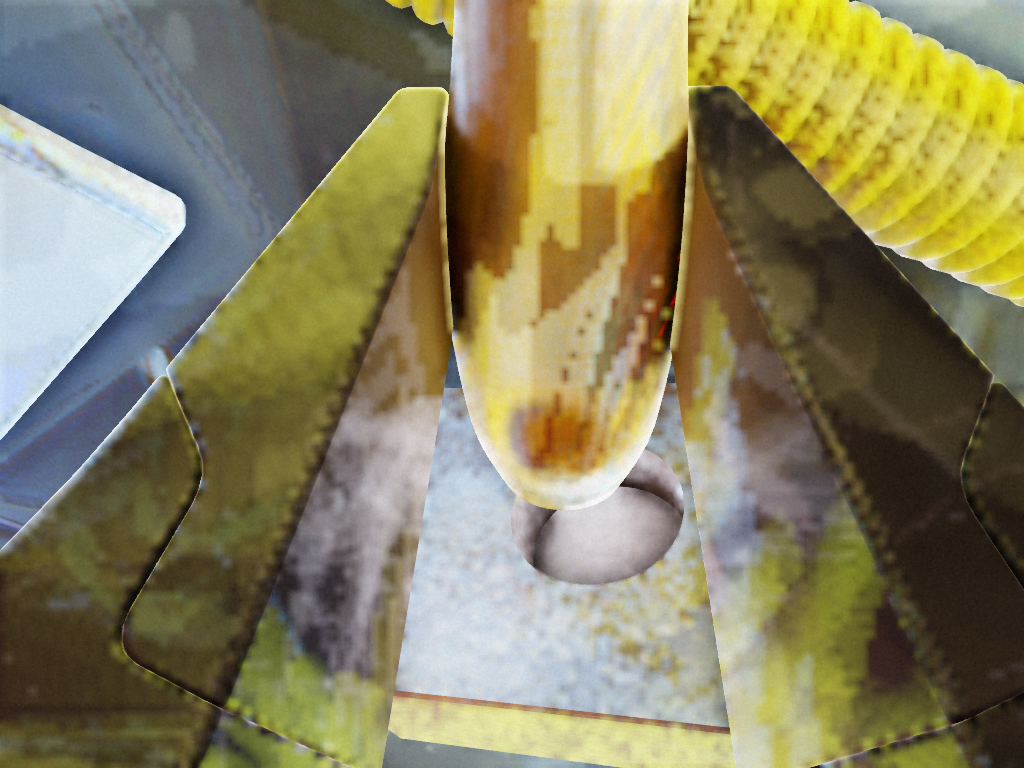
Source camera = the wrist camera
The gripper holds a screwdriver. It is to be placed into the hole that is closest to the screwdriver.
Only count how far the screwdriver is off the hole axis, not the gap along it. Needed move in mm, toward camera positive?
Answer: -4.7 mm
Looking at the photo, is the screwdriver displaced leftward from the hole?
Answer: Yes
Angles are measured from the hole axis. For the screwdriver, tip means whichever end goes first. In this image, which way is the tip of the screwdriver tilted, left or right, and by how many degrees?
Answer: Left, 15 degrees
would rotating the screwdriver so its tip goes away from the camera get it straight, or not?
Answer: yes
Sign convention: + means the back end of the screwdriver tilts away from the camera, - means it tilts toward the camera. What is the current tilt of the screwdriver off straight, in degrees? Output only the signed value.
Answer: +9
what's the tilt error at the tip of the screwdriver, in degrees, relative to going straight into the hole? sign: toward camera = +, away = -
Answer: +9°
